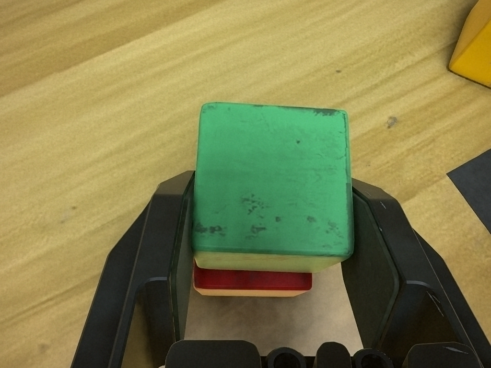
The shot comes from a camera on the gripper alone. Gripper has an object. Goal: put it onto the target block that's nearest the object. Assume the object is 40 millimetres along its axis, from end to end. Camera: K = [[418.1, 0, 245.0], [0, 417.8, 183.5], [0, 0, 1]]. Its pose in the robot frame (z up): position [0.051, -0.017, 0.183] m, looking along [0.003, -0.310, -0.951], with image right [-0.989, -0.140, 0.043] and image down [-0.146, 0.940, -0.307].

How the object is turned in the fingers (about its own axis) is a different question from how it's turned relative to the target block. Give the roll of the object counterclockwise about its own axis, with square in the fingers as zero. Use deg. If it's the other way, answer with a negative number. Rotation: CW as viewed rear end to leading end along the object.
-1
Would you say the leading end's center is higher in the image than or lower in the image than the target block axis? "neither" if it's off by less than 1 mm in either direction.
higher
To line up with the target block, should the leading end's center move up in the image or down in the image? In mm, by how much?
down, 6 mm
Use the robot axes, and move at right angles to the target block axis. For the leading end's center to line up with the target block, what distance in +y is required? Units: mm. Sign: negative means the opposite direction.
6
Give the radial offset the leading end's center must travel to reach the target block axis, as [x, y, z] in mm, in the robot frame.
[1.1, 6.0, 0.0]
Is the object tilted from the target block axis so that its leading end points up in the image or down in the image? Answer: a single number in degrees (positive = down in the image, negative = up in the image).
0
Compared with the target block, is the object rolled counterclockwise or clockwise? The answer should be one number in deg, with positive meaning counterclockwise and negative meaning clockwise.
-1
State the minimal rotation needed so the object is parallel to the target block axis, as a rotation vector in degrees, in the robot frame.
[0, 1, 0]
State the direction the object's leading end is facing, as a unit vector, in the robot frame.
[0.02, 0.00, -1.00]
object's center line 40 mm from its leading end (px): [274, 174]
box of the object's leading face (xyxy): [197, 154, 318, 273]
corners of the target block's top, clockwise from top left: [197, 173], [309, 176], [314, 290], [192, 289]
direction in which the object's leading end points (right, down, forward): [-0.06, 0.30, 0.95]
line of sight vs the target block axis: 12°
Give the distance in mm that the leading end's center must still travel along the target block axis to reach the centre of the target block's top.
Hard to tell from nearly end-on: probably 0 to 13 mm. A look from the side would help.
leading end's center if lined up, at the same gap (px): [254, 228]
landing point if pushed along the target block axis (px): [259, 213]
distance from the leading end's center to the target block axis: 6 mm
